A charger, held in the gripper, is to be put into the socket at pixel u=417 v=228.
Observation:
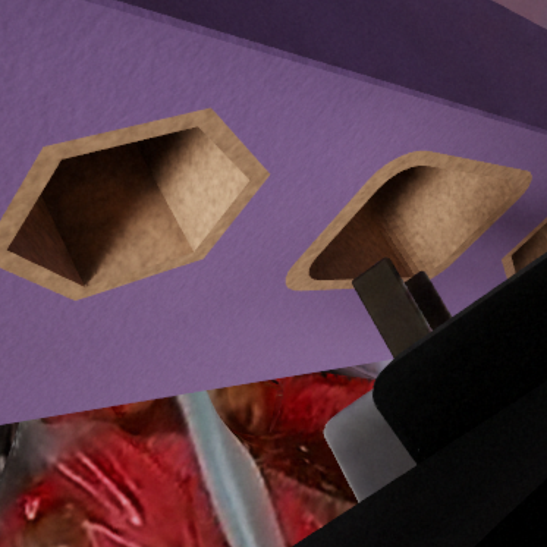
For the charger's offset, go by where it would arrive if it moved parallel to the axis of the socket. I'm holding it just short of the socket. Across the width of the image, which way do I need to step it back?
To the right.
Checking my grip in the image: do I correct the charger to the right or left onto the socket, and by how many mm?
Right, 7.4 mm
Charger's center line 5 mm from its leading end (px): (406, 305)
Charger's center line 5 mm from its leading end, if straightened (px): (407, 304)
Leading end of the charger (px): (389, 275)
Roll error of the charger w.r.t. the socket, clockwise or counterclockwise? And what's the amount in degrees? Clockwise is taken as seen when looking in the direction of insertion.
Clockwise, 16 deg
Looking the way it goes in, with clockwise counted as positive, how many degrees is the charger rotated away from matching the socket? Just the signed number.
+16
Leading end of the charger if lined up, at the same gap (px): (457, 289)
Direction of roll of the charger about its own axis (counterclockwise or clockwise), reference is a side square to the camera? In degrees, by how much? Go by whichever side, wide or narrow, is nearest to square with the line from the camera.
Counterclockwise, 17 deg
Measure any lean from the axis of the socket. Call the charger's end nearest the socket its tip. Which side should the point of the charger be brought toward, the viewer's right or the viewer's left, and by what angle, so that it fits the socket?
The viewer's left, 2°
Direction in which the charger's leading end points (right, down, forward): [-0.49, -0.82, 0.28]
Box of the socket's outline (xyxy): [295, 161, 524, 281]
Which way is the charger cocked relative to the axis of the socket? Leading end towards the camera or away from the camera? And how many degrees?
Towards, 2 deg
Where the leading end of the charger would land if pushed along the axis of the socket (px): (344, 205)
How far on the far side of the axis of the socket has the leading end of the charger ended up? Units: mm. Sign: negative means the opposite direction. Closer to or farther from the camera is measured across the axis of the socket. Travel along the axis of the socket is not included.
-21.1
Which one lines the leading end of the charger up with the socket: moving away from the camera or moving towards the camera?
Away
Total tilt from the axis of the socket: 3 deg
